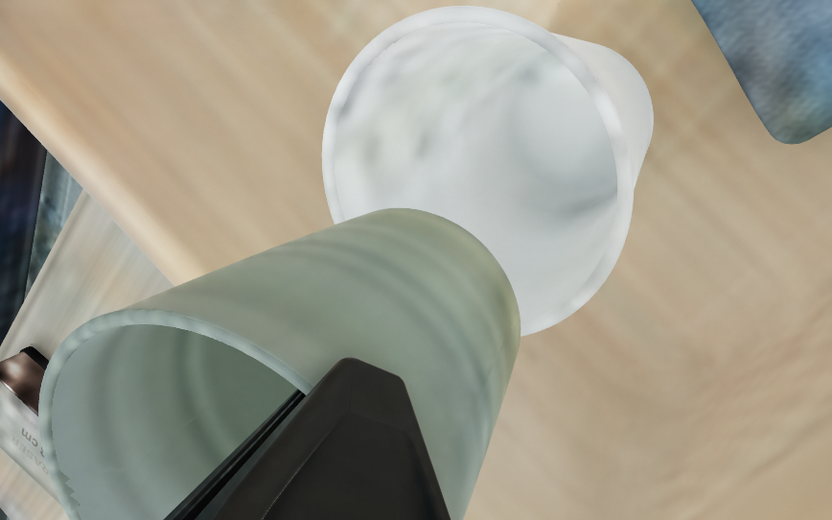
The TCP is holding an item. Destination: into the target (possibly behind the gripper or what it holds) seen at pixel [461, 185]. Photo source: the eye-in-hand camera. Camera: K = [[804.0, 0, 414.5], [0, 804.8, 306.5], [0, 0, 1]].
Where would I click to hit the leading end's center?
(420, 307)
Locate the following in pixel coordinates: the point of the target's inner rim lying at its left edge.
(328, 168)
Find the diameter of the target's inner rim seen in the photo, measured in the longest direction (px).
317 px
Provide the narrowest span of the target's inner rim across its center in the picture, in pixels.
280 px
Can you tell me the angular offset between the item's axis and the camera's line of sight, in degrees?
36°
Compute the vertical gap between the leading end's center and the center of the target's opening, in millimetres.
24.2 mm
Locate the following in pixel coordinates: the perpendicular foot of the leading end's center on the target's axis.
(418, 208)
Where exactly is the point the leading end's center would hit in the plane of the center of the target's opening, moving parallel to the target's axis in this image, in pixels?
(461, 276)
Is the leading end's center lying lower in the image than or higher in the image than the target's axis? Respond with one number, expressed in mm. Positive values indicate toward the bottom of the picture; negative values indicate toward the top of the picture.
25.2
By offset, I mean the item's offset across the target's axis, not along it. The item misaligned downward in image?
Yes
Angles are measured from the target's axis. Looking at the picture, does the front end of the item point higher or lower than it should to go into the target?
higher
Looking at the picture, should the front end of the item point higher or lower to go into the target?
lower
